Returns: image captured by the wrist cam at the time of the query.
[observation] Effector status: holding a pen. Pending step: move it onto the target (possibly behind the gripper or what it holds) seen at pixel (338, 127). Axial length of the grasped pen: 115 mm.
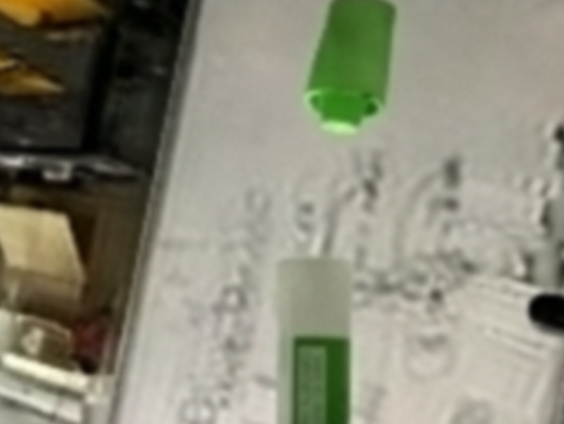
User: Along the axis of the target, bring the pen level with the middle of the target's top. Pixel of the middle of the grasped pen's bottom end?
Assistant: x=341, y=131
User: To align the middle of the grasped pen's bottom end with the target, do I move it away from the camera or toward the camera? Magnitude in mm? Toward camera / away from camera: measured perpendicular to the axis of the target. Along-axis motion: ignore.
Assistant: Can't tell exactly from this view: probably between 5.0 mm toward and 7.0 mm away. I'd look again from closer, or from another side.
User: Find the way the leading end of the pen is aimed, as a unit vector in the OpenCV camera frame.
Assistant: [0.02, -1.00, 0.06]
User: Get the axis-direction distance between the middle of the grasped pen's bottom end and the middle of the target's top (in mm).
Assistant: 31.9 mm
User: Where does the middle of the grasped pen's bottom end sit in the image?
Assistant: x=314, y=263
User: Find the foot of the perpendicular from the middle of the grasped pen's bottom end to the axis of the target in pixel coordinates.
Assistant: x=311, y=261
